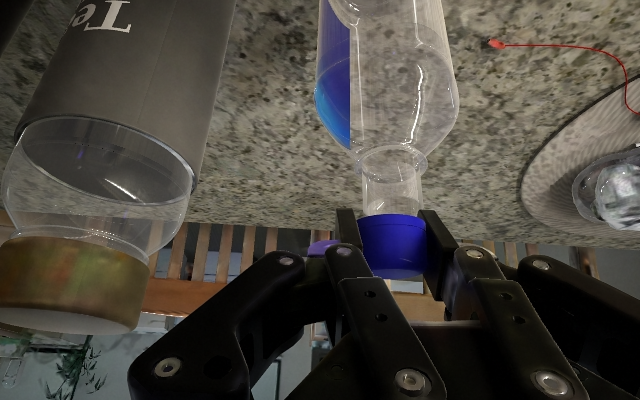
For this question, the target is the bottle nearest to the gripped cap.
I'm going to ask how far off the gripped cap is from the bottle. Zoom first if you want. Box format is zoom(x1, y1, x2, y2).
zoom(290, 170, 430, 310)
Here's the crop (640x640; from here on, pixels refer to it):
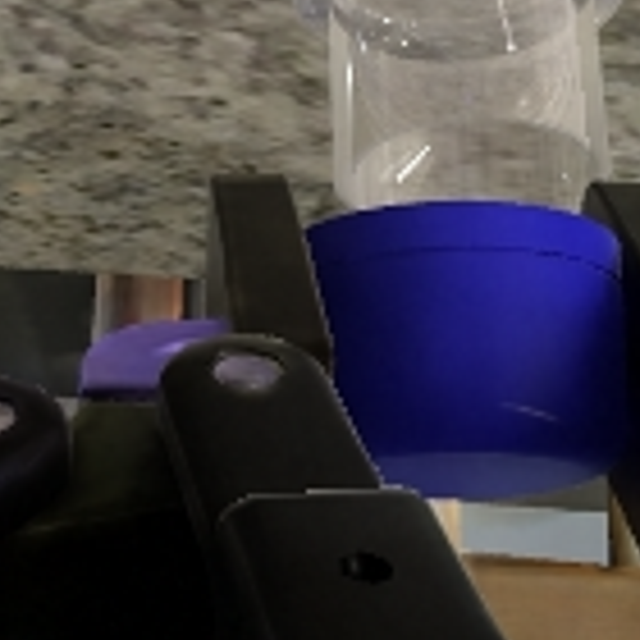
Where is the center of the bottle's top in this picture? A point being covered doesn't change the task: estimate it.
(470, 178)
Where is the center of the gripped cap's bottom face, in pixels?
(445, 253)
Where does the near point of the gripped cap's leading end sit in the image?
(440, 199)
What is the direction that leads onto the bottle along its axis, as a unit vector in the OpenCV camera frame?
[0.03, -0.88, 0.48]
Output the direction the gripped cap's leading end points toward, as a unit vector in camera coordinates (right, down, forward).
[0.02, -0.93, 0.36]
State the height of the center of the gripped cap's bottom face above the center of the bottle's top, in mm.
9 mm
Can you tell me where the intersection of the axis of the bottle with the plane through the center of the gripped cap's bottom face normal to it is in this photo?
(475, 265)
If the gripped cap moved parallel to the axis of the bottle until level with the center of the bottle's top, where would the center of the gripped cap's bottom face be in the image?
(440, 166)
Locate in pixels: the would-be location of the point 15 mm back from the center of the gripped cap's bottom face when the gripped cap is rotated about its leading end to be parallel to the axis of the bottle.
(454, 413)
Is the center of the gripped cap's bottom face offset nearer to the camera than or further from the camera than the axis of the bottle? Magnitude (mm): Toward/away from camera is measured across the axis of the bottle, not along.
nearer, 3 mm
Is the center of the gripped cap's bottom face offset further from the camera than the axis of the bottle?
no
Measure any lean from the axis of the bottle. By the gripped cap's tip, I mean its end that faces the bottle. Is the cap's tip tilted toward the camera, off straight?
Yes.
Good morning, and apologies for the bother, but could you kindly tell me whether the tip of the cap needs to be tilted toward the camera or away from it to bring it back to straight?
Away
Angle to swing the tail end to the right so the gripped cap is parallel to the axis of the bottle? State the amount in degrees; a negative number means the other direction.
1
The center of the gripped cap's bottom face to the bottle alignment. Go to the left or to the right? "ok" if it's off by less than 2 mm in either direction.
right
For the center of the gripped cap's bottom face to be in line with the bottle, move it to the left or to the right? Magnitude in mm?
right, 3 mm
